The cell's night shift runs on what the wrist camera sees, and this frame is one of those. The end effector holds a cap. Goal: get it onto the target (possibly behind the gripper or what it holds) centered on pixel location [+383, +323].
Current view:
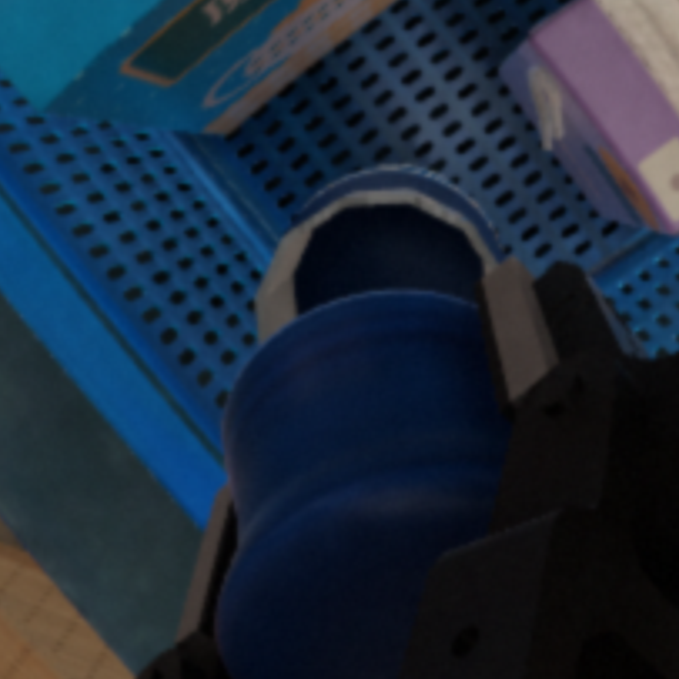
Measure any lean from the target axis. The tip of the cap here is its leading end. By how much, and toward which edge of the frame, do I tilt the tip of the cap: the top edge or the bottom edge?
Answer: 24° toward the bottom edge
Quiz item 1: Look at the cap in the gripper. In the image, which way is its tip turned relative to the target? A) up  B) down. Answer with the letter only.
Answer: A
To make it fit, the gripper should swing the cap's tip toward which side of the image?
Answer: Right
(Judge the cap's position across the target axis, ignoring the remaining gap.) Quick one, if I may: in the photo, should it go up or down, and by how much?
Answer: Up, 13.0 mm
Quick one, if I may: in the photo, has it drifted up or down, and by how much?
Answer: Down, 13.0 mm
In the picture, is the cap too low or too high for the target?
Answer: It's too low in the picture.
